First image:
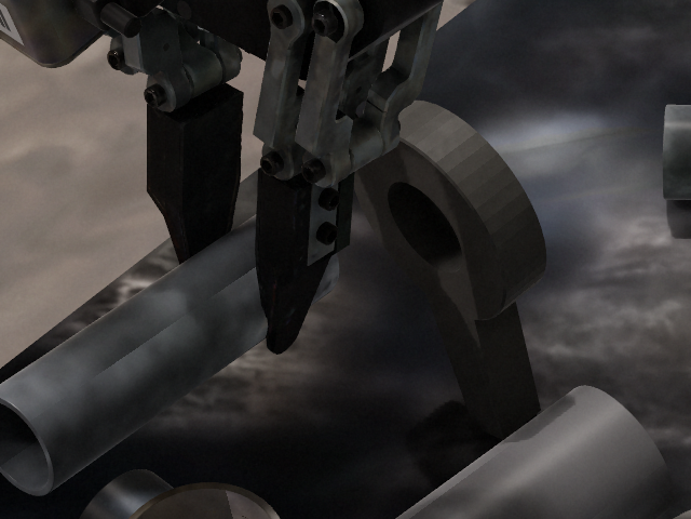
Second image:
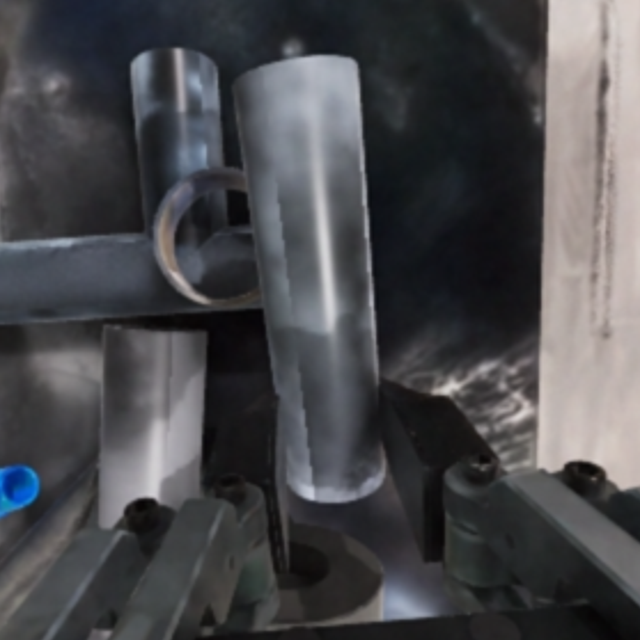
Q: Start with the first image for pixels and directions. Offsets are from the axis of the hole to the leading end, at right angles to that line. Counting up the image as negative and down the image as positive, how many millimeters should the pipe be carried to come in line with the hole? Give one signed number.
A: +15 mm

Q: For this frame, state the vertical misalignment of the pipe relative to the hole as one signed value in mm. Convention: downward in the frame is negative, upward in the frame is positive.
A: +15 mm

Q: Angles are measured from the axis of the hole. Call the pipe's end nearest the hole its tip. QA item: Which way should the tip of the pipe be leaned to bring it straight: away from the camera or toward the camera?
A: The tip should be leaned 14° toward the camera.

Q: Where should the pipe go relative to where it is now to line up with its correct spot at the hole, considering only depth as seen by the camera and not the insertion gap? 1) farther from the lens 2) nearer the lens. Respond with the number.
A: 2
